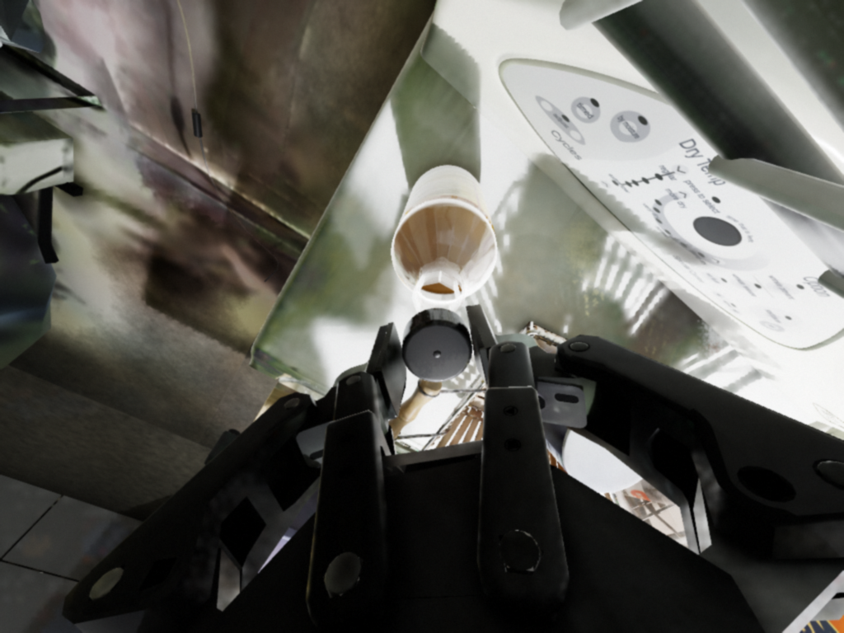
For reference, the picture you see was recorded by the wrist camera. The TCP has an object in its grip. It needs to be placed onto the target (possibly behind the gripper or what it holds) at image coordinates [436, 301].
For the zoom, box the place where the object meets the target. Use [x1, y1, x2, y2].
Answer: [350, 250, 500, 400]
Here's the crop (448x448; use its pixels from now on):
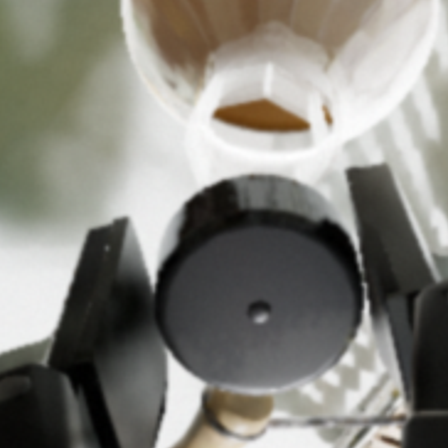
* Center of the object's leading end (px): (256, 265)
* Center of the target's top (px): (256, 154)
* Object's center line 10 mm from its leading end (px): (257, 300)
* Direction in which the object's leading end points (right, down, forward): [0.03, -0.42, 0.91]
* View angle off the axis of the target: 33°
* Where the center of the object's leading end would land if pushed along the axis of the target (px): (265, 167)
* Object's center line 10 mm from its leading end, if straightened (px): (252, 310)
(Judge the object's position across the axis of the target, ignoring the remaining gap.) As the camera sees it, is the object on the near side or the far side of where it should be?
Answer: the far side
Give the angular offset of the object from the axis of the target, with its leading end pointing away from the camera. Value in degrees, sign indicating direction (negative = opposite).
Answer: +11
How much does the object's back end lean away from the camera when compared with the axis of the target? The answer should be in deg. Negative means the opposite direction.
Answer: -11
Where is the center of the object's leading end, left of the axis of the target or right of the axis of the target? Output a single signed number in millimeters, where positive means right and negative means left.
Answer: +2
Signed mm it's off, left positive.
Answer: -2 mm
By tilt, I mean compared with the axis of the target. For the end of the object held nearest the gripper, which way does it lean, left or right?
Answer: right
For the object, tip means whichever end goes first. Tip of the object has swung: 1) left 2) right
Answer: 1
